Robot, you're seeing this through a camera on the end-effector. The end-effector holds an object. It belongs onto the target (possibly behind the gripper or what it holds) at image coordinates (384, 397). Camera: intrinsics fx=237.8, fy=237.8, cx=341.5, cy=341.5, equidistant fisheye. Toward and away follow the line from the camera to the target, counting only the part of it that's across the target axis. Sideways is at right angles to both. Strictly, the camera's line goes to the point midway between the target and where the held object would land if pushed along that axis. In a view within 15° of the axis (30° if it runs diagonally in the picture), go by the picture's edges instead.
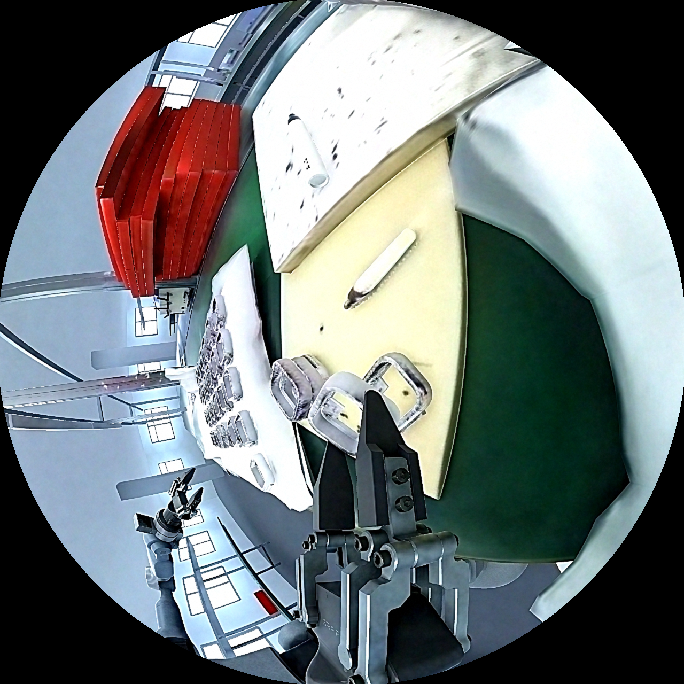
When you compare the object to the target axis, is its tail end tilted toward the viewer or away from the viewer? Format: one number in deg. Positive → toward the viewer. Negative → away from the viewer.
2
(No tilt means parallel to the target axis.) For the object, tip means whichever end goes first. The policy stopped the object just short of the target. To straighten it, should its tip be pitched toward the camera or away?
Its tip should be pitched toward the camera.
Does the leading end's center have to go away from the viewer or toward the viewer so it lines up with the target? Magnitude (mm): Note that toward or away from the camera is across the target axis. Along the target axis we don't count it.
toward, 2.1 mm
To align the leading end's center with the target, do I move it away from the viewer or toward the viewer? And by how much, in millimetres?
toward, 2.1 mm
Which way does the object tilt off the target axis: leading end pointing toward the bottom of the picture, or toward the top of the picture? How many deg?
up, 26°
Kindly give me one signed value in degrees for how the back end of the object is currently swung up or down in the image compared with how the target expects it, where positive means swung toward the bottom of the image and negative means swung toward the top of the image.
+26°
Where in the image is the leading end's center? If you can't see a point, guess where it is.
(354, 412)
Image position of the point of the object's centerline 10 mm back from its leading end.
(346, 424)
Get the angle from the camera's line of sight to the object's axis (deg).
52°
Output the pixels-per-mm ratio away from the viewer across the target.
1.2
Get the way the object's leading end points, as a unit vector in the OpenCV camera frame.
[0.47, -0.46, 0.75]
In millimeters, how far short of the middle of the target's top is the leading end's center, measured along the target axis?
25.6 mm
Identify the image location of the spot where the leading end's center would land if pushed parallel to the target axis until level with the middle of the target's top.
(382, 399)
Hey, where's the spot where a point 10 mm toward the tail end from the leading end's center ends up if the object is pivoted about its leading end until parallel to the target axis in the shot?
(341, 417)
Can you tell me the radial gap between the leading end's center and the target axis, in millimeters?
2.2 mm
